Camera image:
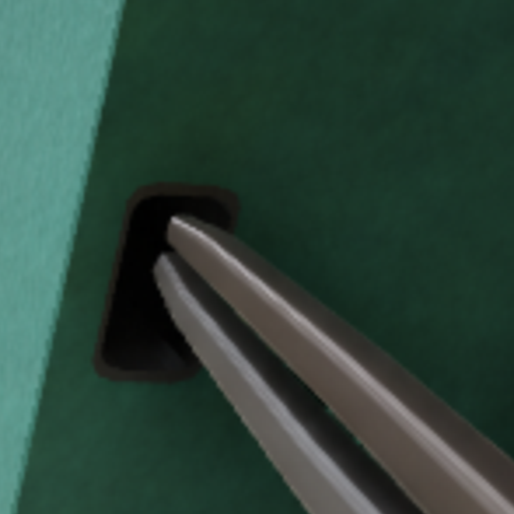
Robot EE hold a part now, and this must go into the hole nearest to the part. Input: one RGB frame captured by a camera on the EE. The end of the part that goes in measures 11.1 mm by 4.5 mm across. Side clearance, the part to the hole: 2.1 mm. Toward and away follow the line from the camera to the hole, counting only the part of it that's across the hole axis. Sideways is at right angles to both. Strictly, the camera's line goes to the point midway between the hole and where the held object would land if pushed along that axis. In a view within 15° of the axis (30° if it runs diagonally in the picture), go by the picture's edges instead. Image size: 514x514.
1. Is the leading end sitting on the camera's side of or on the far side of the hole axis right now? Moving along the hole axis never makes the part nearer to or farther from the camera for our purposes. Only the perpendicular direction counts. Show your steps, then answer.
Leading end at (172, 245), hole at (166, 284)
Gap along the axis ≈ 4.7 mm
Pushed straight in, it lands at (149, 221)
Its miss has a component of 56.9 px towards the camera
Scale that way ≈ 10.6 px/mm
Offset = 56.9 / 10.6 = 5.4 mm
Final answer: camera's side
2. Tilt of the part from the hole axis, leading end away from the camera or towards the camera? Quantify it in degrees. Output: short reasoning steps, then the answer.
Leading end at (172, 245)
30 mm back along its center line: (379, 461)
If it were straight, that would be at (336, 414)
The difference has a component of 69.8 px away from the camera
At about 11.06 px/mm, that's 69.8 / 11.06 = 6.3 mm
Its tail end leans asin(6.3 / 30) = 12° that way, so its leading end points towards the camera
Final answer: 12° towards
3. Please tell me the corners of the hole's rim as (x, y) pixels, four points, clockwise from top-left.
(135, 192), (235, 198), (195, 372), (97, 369)
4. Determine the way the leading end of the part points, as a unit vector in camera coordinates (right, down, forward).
[-0.56, -0.54, 0.62]
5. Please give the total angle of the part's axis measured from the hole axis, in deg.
12
